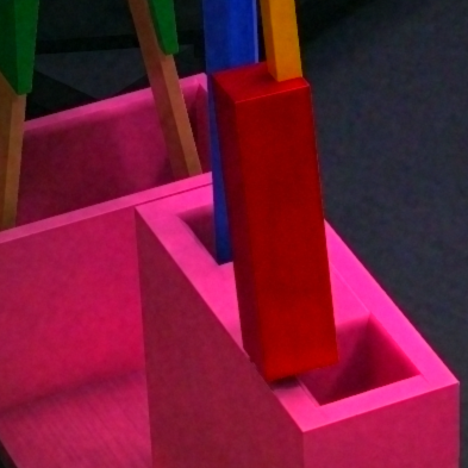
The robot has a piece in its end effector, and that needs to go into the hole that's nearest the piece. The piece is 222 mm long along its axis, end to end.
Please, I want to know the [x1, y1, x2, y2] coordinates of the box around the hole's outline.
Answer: [270, 313, 418, 405]

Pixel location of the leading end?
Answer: [290, 356]

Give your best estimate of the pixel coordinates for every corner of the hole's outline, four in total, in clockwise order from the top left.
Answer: [270, 343], [369, 313], [418, 373], [317, 405]

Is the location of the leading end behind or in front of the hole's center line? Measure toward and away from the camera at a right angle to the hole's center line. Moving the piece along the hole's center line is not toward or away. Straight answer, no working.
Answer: In front

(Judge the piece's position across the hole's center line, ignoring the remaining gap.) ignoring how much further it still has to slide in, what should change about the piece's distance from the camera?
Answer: make it farther

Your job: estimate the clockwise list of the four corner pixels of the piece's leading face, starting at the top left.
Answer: [242, 348], [314, 330], [339, 363], [267, 382]

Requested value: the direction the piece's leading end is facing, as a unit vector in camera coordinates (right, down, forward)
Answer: [0.08, 0.88, 0.47]

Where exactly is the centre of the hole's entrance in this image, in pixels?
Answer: [343, 358]

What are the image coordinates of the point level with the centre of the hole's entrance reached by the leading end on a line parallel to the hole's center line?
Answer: [291, 368]

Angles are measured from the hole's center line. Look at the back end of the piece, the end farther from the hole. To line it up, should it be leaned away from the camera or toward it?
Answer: Toward it

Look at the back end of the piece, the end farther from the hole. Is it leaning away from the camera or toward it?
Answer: Away

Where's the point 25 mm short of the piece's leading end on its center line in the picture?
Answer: [278, 243]

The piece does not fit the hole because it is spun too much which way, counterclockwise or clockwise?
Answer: clockwise

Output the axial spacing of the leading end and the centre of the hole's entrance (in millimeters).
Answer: 3.1

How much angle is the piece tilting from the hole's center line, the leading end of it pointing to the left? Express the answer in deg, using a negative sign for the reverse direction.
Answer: -3.8

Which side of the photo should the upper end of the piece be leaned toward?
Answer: The right.

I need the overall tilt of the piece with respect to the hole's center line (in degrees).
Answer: 9.4
